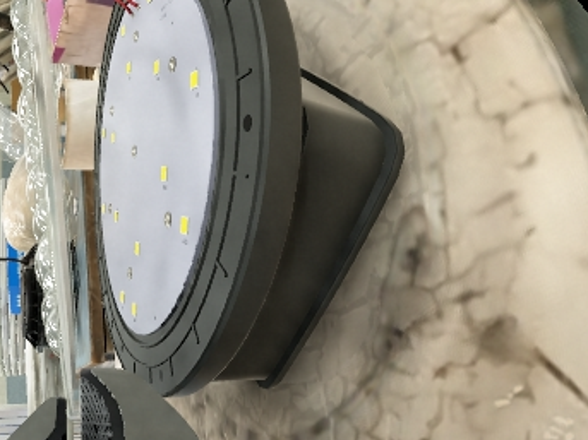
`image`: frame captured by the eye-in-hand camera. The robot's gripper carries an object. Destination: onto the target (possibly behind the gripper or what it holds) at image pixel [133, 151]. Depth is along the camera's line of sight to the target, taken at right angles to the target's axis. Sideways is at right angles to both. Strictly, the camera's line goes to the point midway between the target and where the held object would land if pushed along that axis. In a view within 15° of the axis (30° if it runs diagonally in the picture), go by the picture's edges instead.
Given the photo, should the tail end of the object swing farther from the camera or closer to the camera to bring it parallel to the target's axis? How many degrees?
3° closer
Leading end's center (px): (49, 169)
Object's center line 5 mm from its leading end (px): (37, 170)
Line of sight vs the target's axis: 76°
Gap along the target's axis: 33.9 mm
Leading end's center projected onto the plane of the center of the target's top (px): (133, 171)
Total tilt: 6°
